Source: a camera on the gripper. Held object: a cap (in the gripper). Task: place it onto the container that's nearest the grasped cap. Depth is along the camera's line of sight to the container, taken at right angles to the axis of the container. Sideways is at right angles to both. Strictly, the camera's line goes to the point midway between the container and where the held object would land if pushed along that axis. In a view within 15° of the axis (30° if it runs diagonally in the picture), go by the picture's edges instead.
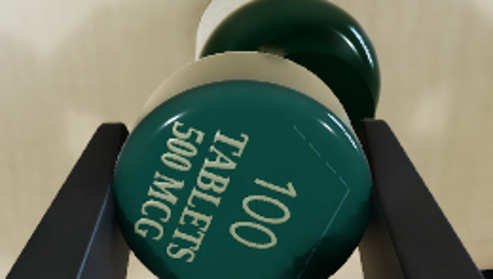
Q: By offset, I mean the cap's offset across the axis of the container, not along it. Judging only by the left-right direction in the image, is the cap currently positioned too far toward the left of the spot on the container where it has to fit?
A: Yes
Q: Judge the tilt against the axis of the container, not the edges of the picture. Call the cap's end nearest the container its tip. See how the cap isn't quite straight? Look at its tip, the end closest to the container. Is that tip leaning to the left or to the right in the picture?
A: Right
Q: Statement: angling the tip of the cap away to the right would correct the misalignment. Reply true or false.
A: false
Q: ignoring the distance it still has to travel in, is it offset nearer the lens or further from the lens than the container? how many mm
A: nearer the lens, 6.5 mm
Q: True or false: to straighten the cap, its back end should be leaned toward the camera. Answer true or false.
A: true
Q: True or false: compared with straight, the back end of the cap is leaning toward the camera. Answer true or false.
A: false
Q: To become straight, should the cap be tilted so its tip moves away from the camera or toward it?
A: It should be tilted so its tip moves away from the camera.
